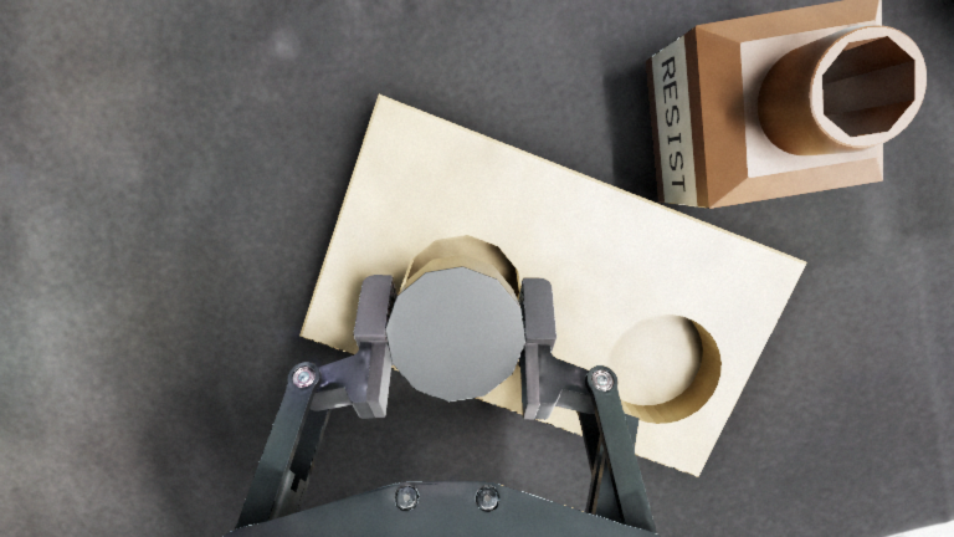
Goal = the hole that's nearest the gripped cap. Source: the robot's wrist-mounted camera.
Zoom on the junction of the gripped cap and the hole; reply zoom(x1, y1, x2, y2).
zoom(360, 110, 640, 390)
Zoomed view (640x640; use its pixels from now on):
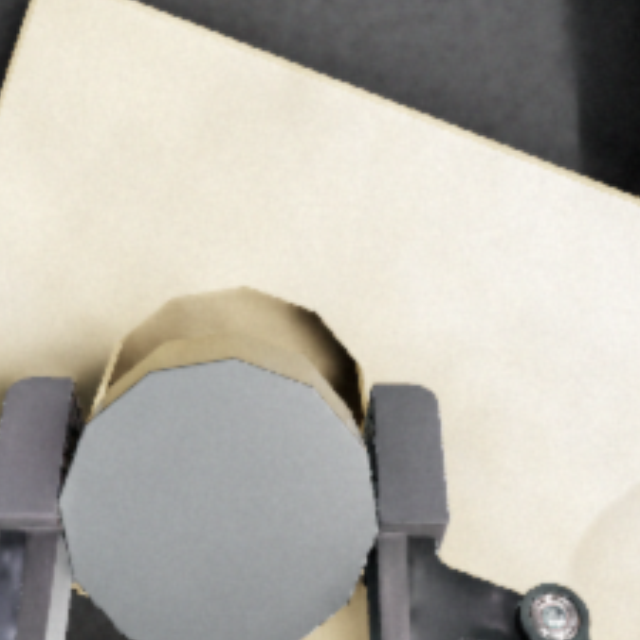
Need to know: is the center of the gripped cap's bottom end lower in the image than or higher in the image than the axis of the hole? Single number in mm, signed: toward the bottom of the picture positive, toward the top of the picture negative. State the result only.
+2.9
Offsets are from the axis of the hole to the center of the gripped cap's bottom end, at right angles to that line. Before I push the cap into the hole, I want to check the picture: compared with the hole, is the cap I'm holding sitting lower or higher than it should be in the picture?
lower
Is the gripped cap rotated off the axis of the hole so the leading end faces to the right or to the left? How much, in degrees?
Left, 1 degree
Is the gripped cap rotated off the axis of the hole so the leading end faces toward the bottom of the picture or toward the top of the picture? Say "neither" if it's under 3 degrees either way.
neither
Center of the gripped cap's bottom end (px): (223, 465)
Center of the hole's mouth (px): (232, 425)
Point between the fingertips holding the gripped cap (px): (222, 443)
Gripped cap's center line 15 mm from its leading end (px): (220, 497)
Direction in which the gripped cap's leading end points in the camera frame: [-0.01, -0.16, 0.99]
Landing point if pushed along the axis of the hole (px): (226, 445)
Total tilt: 1 degree
